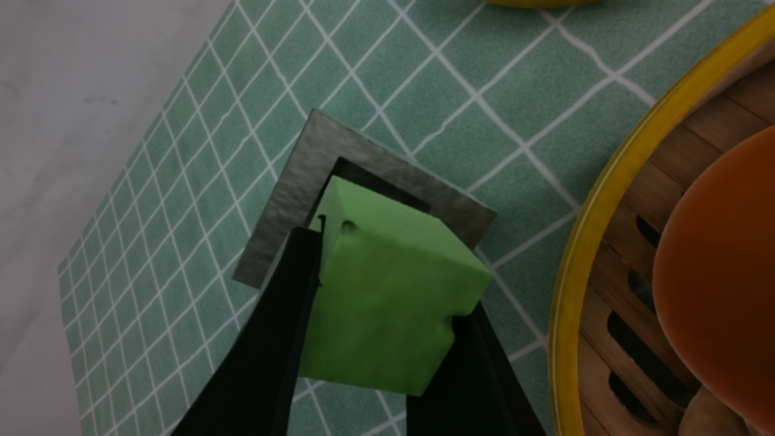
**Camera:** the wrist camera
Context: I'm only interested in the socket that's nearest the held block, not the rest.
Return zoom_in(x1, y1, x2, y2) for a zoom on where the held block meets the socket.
zoom_in(200, 100, 460, 360)
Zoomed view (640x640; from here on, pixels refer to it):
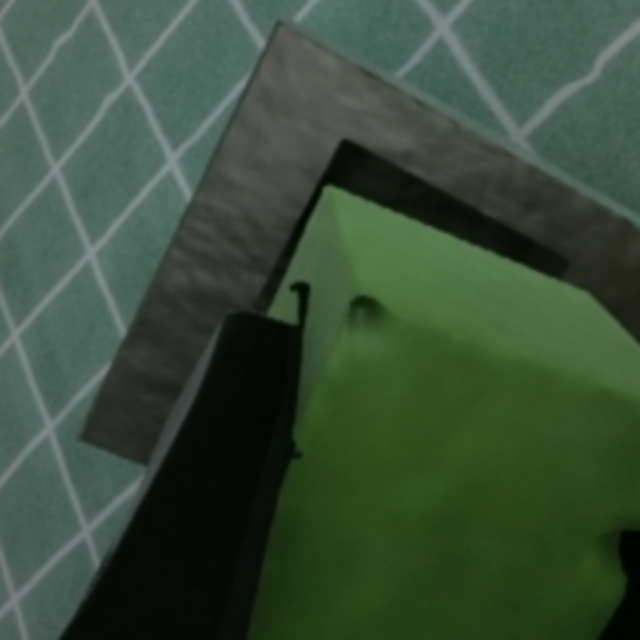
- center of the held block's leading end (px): [403, 371]
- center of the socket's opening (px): [400, 313]
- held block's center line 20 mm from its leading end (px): [441, 469]
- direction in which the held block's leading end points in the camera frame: [-0.24, -0.37, 0.90]
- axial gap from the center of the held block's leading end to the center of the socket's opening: 23.6 mm
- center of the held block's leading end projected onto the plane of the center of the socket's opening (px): [394, 303]
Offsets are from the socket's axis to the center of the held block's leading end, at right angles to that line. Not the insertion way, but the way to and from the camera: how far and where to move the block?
1.6 mm farther from the camera
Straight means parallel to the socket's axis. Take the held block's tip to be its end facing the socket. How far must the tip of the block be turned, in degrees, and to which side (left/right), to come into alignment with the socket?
7 degrees, right
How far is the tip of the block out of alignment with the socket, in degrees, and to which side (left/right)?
7 degrees, left
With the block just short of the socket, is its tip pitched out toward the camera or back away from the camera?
Out toward the camera
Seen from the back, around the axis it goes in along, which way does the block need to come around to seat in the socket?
Clockwise
